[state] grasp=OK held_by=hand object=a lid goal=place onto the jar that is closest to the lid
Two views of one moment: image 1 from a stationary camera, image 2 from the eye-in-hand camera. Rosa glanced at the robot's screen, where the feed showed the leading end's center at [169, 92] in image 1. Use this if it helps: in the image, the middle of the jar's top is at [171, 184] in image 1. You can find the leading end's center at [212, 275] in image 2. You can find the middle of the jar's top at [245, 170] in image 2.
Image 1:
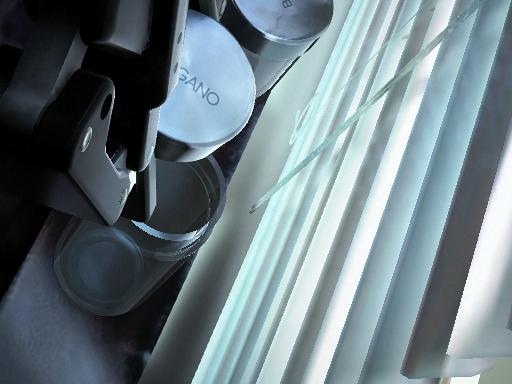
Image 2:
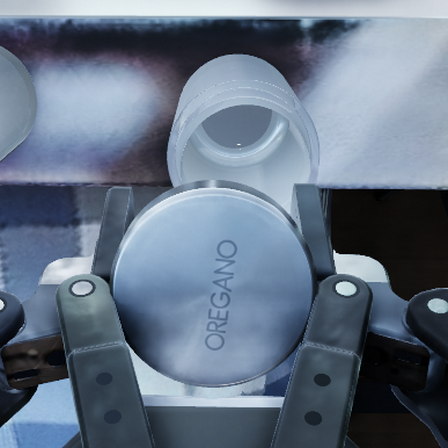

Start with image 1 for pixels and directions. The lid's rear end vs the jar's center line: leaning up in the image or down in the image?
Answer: down
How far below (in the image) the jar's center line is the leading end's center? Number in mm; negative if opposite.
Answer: -13.8
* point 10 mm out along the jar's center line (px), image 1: [181, 172]
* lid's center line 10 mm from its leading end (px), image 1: [182, 78]
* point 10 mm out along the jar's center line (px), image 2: [246, 180]
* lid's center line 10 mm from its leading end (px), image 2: [213, 288]
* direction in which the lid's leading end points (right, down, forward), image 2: [0.03, -0.28, 0.96]
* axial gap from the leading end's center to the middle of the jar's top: 33.9 mm
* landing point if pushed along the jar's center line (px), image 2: [212, 229]
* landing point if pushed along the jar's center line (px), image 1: [137, 140]
